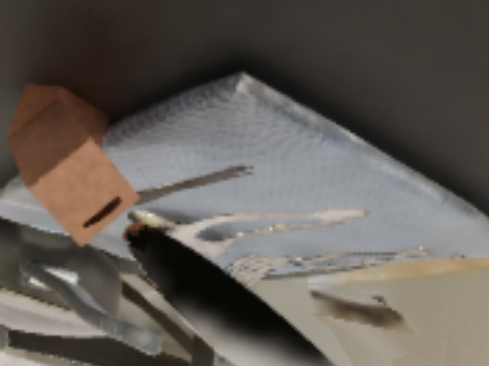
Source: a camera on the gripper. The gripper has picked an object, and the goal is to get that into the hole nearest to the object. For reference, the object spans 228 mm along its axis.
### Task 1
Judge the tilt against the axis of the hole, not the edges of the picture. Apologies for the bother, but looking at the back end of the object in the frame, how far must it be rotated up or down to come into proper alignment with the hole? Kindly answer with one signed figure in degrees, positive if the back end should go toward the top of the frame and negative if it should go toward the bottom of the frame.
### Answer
-3.9°
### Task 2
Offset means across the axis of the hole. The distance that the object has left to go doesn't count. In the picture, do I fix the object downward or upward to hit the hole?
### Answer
Fix it downward in the picture.
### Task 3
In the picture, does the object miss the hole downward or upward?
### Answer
It misses upward in the picture.
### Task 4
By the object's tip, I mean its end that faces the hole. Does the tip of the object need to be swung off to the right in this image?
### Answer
Yes.
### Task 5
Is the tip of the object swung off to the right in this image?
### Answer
No.
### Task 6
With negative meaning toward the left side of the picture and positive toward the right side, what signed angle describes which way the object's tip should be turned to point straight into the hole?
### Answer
+6.0°
